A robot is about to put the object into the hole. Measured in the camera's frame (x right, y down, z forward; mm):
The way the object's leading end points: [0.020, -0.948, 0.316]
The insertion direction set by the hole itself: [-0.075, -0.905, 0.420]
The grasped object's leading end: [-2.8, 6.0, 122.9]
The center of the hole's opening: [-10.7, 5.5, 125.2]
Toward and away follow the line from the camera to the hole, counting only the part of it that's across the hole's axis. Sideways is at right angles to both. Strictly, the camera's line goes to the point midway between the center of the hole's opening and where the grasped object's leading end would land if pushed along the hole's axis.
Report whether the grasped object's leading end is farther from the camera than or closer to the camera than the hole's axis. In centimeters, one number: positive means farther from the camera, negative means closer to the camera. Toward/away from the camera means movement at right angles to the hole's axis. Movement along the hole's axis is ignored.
-0.2
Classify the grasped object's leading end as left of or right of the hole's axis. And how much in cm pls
Right, 0.8 cm
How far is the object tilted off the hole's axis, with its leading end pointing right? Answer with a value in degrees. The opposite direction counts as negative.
5.2
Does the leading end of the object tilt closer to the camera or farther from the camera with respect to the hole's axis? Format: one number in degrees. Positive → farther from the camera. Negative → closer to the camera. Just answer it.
-6.6
